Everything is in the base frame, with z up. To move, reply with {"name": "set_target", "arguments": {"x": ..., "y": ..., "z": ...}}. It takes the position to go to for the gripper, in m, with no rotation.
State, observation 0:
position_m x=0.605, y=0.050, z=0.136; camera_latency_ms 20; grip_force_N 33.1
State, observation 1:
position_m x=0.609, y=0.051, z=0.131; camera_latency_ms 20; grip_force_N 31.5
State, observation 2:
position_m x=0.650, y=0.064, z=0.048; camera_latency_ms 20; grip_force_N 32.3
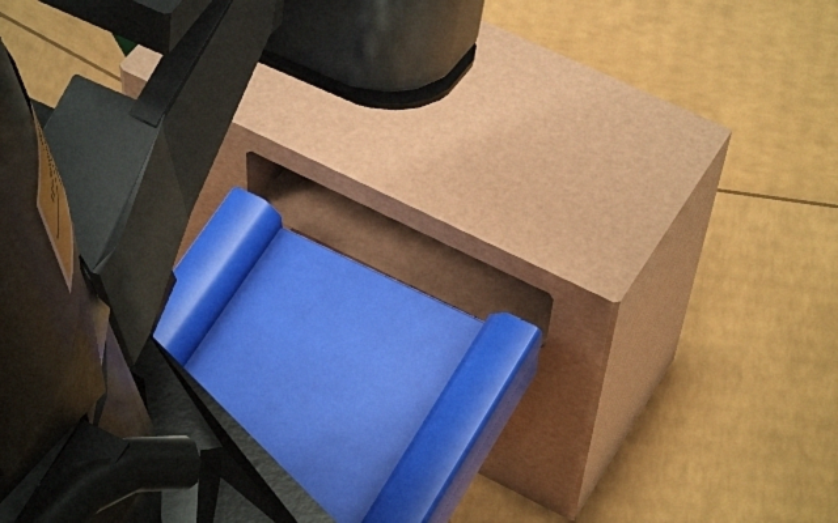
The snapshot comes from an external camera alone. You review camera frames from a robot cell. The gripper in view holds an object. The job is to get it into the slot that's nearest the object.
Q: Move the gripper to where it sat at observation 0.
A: {"name": "set_target", "arguments": {"x": 0.605, "y": 0.050, "z": 0.136}}
